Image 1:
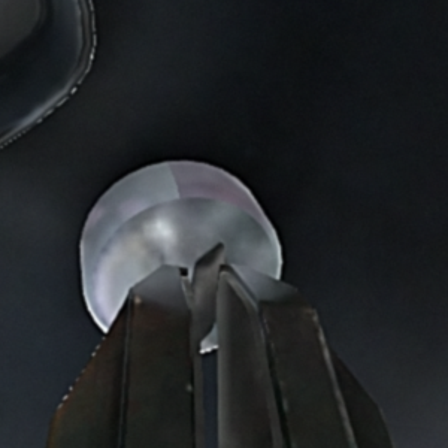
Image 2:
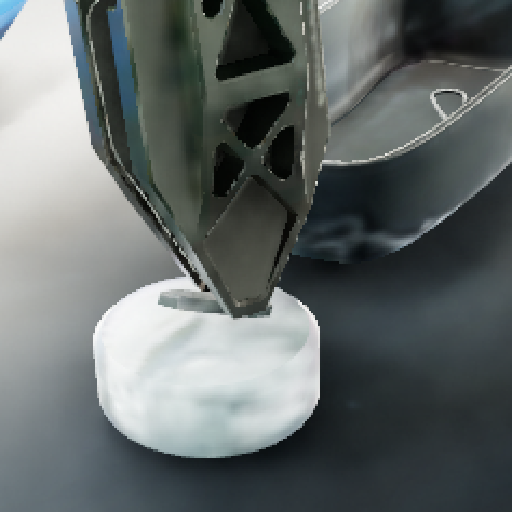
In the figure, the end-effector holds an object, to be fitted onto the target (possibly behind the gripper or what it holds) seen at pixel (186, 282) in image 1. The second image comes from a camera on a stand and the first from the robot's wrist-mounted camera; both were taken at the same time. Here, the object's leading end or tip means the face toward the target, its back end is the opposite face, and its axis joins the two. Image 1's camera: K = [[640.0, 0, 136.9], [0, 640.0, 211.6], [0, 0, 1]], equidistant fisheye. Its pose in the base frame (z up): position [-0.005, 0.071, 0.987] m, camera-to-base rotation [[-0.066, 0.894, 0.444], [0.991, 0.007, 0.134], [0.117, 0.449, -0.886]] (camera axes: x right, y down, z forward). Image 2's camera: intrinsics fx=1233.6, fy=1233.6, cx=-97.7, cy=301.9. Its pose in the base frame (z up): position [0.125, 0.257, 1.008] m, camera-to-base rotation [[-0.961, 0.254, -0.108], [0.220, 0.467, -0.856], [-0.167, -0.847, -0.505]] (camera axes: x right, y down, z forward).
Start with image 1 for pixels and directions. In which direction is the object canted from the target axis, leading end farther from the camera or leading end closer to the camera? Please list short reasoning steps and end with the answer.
If it were straight, the object would be seen about 36° from end-on
It's seen about 16° from end-on
Its back end leans 36 - 16 = 20° closer to the camera, so its leading end points farther from the camera
Answer: Farther
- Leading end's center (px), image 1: [205, 292]
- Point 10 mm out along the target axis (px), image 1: [197, 315]
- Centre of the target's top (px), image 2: [203, 326]
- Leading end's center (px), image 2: [213, 309]
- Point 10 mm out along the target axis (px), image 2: [200, 275]
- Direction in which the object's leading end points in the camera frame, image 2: [-0.12, 0.94, 0.31]
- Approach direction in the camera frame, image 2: [0.17, 0.85, 0.50]
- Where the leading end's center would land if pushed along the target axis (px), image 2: [214, 332]
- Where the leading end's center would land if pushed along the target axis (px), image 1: [200, 278]
